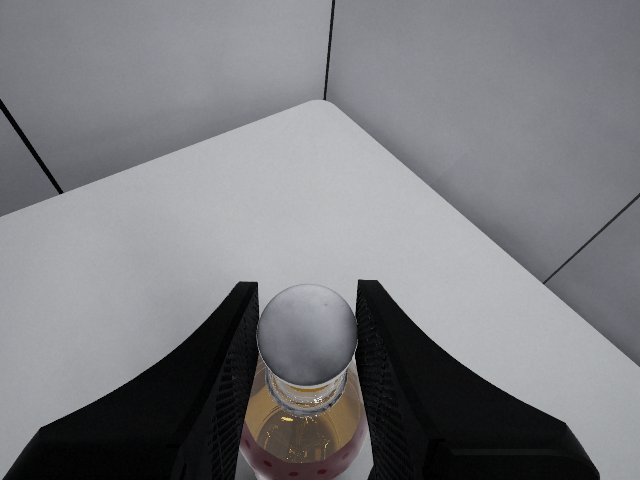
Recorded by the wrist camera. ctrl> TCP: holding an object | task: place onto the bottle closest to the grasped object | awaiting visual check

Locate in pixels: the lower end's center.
[308, 339]

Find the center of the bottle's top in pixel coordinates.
[308, 357]

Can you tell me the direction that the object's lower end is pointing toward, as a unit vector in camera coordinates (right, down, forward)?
[0.00, 0.42, 0.91]

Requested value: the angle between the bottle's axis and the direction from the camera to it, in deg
19.5 deg

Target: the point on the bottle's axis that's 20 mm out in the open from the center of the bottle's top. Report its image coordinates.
[311, 334]

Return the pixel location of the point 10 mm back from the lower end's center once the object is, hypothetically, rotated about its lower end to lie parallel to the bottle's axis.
[310, 326]

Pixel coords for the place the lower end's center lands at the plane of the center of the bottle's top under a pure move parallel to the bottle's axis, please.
[307, 349]

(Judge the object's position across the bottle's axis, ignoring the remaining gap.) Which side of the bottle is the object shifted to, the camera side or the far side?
The far side, 2.6 mm.

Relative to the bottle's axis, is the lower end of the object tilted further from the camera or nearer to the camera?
Further
